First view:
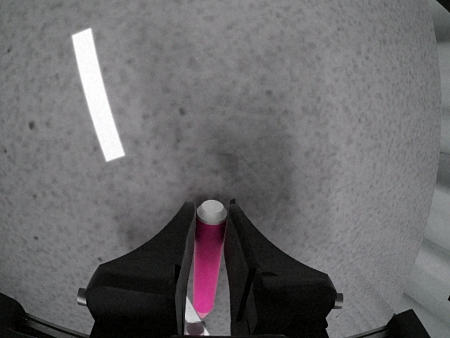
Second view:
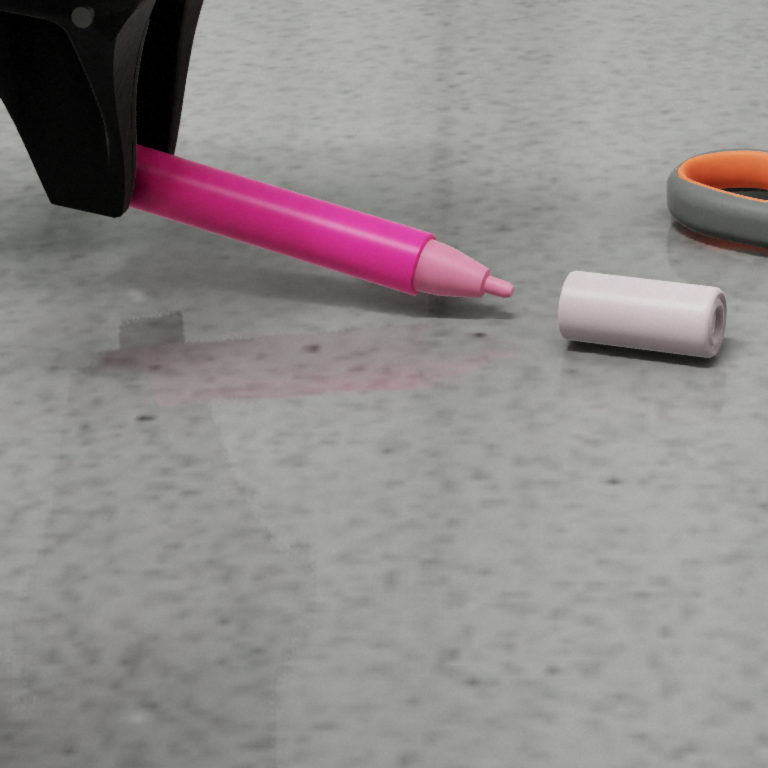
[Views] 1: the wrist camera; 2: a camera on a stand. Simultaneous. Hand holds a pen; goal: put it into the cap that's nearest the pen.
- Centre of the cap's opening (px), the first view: (195, 329)
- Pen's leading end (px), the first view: (202, 316)
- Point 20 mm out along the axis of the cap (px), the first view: (195, 316)
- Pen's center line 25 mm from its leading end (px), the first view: (203, 303)
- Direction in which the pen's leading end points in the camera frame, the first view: [-0.11, 0.88, 0.47]
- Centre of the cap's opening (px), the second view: (570, 305)
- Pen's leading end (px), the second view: (512, 291)
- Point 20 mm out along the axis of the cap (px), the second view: (490, 295)
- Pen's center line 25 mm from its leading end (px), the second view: (415, 262)
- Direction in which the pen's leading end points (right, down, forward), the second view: [0.91, 0.30, -0.27]
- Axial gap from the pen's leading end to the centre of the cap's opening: 16.9 mm
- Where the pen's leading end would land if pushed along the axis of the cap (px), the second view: (579, 300)
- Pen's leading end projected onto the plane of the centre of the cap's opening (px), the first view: (201, 327)
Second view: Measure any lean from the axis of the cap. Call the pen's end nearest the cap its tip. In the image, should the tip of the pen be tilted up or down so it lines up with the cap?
up
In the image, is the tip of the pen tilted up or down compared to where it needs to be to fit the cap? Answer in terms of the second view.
down
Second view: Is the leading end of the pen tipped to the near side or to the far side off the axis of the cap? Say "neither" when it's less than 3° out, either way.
Far side
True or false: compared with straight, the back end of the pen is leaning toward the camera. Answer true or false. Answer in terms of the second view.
true
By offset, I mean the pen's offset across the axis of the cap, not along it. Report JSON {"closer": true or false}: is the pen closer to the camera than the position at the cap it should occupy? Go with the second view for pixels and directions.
{"closer": false}
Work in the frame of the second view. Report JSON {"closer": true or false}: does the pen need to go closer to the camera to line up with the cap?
{"closer": true}
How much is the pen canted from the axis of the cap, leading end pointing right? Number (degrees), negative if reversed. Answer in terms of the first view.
-1
